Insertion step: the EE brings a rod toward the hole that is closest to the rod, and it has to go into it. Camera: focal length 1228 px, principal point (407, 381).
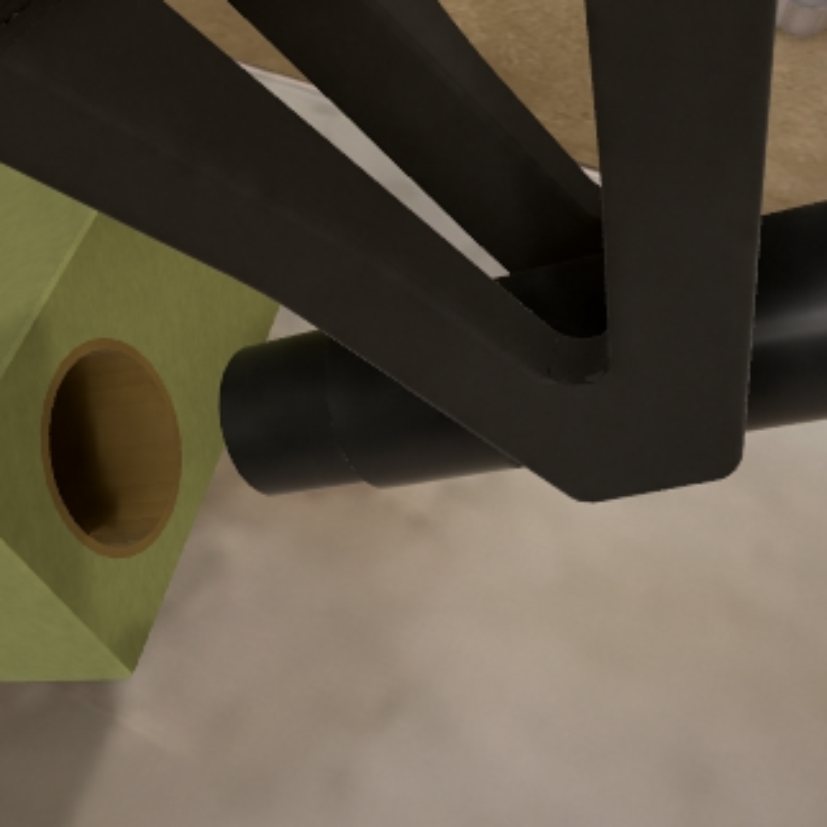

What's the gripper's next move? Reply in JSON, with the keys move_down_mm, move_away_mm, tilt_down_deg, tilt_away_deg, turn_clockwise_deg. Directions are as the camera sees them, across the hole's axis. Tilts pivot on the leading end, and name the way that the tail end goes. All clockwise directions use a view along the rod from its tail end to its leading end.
{"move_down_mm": 0.9, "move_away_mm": -3.8, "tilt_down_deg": 4, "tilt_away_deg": 2, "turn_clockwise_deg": 0}
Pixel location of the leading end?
(263, 420)
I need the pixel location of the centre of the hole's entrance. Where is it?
(116, 447)
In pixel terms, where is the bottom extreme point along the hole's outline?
(128, 546)
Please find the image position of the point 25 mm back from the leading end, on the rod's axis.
(489, 376)
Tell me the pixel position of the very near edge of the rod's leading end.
(219, 426)
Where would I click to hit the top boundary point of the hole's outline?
(105, 348)
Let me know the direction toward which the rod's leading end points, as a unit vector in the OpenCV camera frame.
[-0.88, 0.18, 0.44]
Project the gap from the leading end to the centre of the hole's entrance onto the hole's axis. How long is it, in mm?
15 mm
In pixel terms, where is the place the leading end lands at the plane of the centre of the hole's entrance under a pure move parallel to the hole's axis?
(138, 435)
